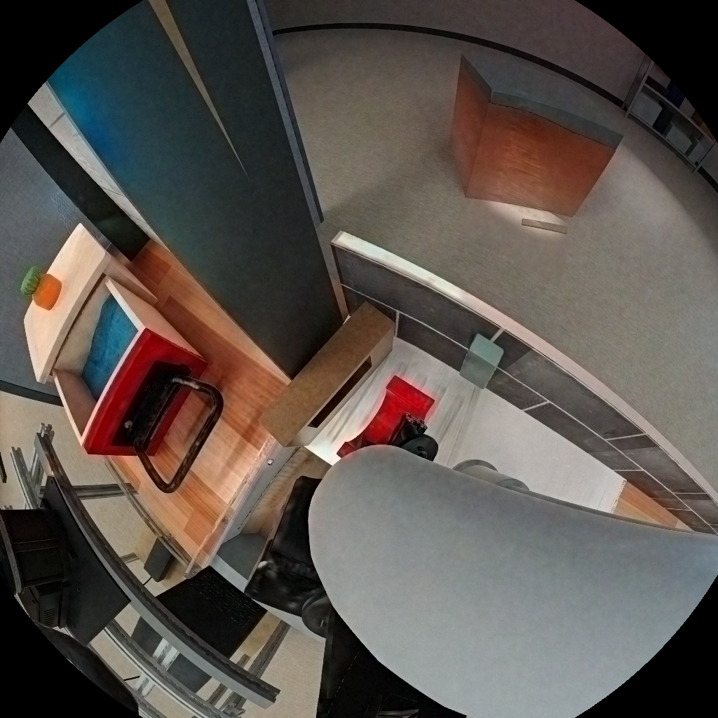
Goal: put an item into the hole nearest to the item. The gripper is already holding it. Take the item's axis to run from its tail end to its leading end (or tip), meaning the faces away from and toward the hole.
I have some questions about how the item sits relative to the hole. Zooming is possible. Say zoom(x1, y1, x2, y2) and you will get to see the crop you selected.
zoom(250, 290, 450, 490)
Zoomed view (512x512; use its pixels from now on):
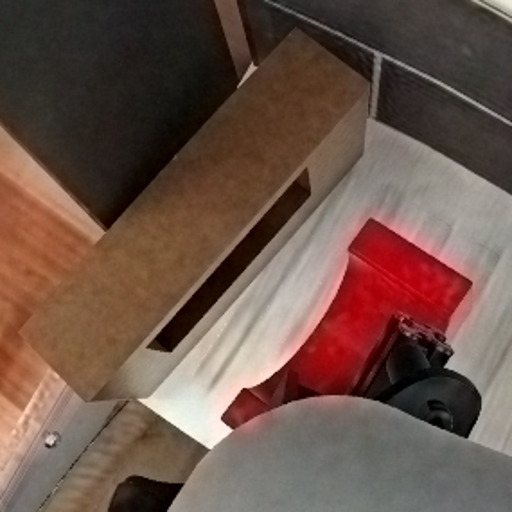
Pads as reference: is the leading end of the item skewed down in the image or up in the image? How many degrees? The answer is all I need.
Up, 1 deg
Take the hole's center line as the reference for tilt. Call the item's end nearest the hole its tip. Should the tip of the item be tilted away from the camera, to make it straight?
No
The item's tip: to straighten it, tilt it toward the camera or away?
Toward, by 12°.
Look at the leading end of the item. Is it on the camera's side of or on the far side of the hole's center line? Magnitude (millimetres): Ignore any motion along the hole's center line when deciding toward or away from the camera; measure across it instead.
Unclear from this view: probably between 12.0 mm to the camera's side and 1.0 mm to the camera's side. A closer look or another angle would help.
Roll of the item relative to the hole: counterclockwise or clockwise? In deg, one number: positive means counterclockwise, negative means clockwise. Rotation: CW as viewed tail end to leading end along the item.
1
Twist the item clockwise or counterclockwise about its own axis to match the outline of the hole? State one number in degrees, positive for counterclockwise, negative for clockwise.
-1
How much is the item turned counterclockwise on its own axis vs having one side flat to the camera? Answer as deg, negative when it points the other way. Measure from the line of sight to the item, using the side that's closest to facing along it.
-2
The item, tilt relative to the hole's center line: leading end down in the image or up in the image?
Down
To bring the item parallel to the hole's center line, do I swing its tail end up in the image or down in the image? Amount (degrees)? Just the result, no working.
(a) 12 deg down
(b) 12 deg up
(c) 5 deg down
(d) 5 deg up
c
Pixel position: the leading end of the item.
(307, 328)
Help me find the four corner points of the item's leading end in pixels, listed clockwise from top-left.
(370, 215), (383, 249), (251, 427), (217, 419)
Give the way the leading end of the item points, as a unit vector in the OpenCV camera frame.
[-0.76, -0.49, 0.42]
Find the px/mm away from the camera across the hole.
0.8
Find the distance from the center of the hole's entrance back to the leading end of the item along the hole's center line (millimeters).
26.3 mm
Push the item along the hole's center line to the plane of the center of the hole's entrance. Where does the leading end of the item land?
(231, 262)
